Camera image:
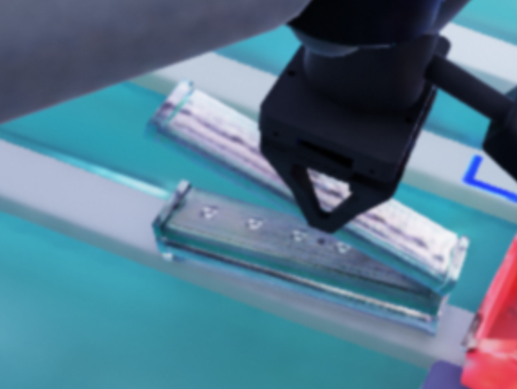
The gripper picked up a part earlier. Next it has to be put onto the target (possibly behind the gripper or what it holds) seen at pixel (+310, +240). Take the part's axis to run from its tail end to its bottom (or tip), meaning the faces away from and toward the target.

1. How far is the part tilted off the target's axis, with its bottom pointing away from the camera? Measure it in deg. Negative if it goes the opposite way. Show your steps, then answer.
Bottom at [315, 198]
10 mm back along its center line: [321, 188]
If it were straight, that would be at [315, 186]
The difference has a component of 1.2 px towards the camera
At about 1.33 px/mm, that's 1.2 / 1.33 = 0.9 mm
Its tail end leans asin(0.9 / 10) = 5° that way, so its bottom points away from the camera
So: 5
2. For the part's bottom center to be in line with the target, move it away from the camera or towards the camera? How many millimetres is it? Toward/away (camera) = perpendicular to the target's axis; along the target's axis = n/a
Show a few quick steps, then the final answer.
Bottom at [315, 198], target at [310, 240]
Gap along the axis ≈ 55.6 mm
Pushed straight on, it lands at [316, 254]
Its miss has a component of 14.4 px towards the camera
Scale that way ≈ 1.26 px/mm
Offset = 14.4 / 1.26 = 11.4 mm
So: Away, 11.4 mm
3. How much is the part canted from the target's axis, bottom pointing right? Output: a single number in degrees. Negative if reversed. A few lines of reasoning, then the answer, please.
Bottom at [315, 198]
10 mm back along its center line: [321, 188]
If it were straight, that would be at [315, 186]
The difference has a component of 6.1 px right
At about 1.81 px/mm, that's 6.1 / 1.81 = 3.4 mm
Its tail end leans asin(3.4 / 10) = 20° that way, so its bottom points left
So: -20
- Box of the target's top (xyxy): [169, 185, 443, 297]
